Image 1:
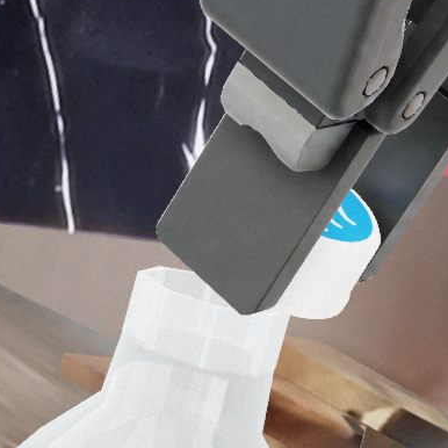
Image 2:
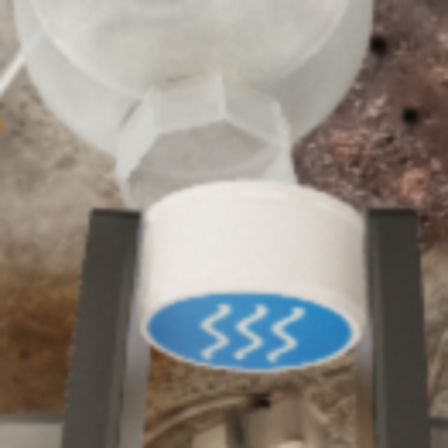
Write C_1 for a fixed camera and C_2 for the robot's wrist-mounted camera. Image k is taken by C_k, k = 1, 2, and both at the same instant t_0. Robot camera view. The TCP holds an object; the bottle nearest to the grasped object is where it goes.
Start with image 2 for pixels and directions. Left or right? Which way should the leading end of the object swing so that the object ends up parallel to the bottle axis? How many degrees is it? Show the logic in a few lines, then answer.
Leading end at [253, 240]
10 mm back along its center line: [251, 306]
If it were straight, that would be at [261, 292]
The difference has a component of 11.3 px left
At about 7.65 px/mm, that's 11.3 / 7.65 = 1.5 mm
Its tail end leans asin(1.5 / 10) = 9° that way, so its leading end points right
So: 9 degrees left
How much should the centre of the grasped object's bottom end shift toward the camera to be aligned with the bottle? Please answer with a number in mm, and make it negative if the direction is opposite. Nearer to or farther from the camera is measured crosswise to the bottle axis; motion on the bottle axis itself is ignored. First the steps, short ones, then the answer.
Image 2: leading end at [253, 240], bottle at [208, 188]
Image 1: leading end at [263, 258], bottle at [214, 290]
Let g be the gap along the axis, d the offset away from image 2's camera, and s the offset to the right in image 2
s ≈ 5.3 mm
In image 2 it looks 7.8 mm out along the axis: 0.63 g + 0.78 d - 0.03 s = 7.8
In image 1 it looks 7.4 mm out along the axis: 0.98 g - 0.08 d + 0.18 s = 7.4
Solving: g = 7.0 mm, d = 4.6 mm
So: 4.6
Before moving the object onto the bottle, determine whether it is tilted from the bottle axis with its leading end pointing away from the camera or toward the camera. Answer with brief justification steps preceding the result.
If it were straight, the object would be seen about 42° from end-on
It's seen about 62° from end-on
Its tail end leans 62 - 42 = 20° away from the camera, so its leading end points toward the camera
So: toward
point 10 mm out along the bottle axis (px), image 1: [230, 233]
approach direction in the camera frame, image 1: [-0.26, 0.95, 0.14]
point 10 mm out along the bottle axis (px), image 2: [213, 235]
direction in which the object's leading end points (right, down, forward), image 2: [0.02, -0.78, 0.62]
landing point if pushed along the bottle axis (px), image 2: [248, 208]
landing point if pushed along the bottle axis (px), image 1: [252, 297]
